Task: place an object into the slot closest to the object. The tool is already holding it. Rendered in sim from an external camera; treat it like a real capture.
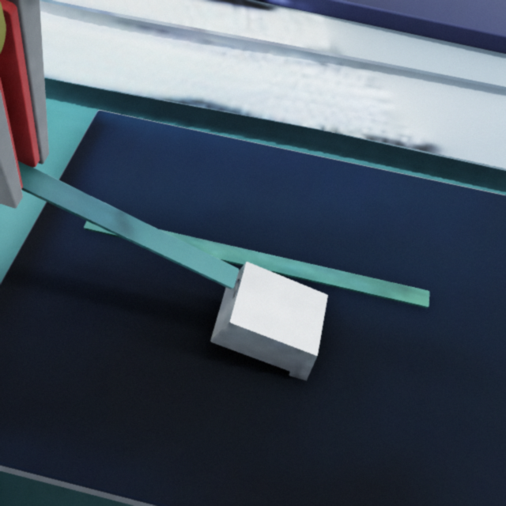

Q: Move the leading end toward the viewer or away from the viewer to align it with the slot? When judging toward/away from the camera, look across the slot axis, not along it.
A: Away

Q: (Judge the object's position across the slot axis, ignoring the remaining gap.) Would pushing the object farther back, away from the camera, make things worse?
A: No

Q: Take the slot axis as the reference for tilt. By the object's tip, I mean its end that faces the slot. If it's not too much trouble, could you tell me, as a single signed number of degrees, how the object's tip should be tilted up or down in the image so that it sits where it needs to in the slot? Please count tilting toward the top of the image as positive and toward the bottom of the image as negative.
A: +4°

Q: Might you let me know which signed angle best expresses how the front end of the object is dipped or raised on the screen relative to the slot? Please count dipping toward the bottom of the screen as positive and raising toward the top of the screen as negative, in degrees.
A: +4°

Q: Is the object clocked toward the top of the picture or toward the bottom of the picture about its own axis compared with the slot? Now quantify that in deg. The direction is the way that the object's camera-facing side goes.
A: 2° down

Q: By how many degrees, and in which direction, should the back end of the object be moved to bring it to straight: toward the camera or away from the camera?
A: 6°, away from the camera

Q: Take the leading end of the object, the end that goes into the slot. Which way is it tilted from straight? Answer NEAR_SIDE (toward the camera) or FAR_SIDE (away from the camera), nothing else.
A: FAR_SIDE

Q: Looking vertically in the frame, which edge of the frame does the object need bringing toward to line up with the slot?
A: The bottom edge

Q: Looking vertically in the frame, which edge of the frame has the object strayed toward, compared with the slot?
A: The top edge
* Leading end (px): (235, 279)
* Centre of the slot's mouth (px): (236, 287)
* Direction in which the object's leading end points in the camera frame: [0.85, 0.43, 0.30]
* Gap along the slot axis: 2.1 mm
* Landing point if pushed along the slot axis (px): (241, 281)
